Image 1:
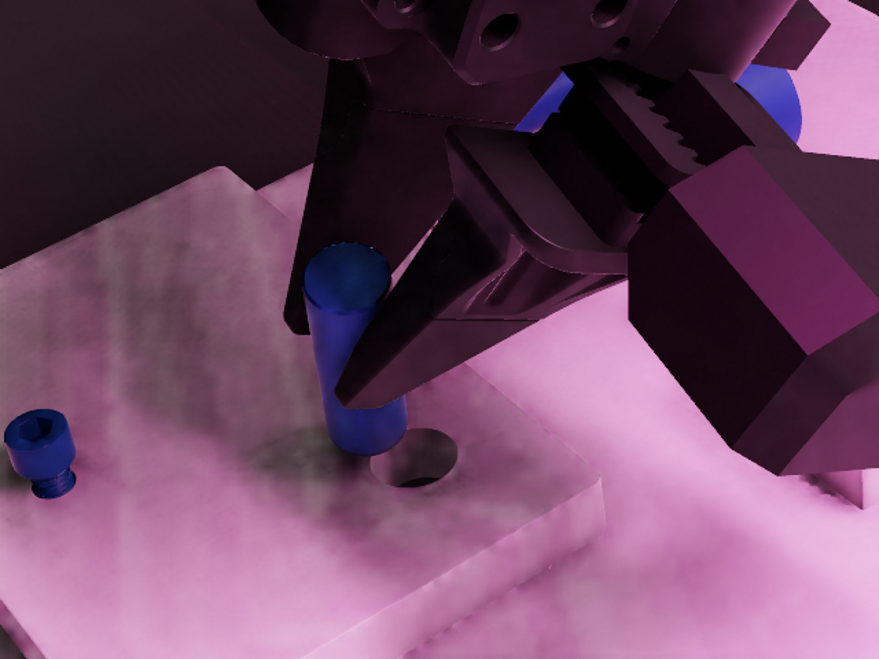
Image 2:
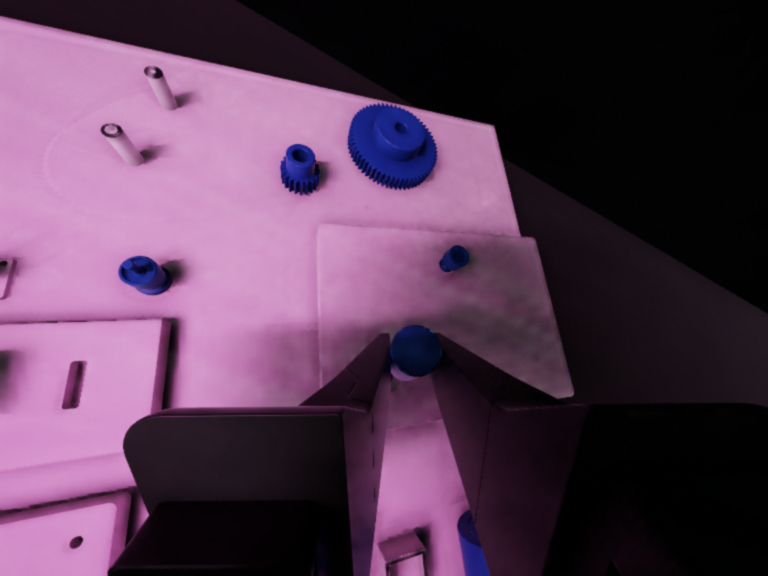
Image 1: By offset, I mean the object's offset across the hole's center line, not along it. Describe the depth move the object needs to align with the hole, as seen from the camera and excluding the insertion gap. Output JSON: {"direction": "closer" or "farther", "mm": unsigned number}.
{"direction": "closer", "mm": 5.4}

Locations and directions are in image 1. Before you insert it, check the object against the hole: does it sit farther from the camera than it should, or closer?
Farther

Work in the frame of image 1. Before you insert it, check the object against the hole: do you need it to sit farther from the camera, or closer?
Closer

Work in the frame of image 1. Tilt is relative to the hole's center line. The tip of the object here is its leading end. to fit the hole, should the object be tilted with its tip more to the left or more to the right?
right

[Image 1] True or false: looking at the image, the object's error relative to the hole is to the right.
False

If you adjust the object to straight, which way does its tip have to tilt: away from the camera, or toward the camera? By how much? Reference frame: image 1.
Toward the camera, 18 degrees

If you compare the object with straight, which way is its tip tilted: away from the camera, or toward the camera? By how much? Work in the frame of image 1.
Away from the camera, 18 degrees
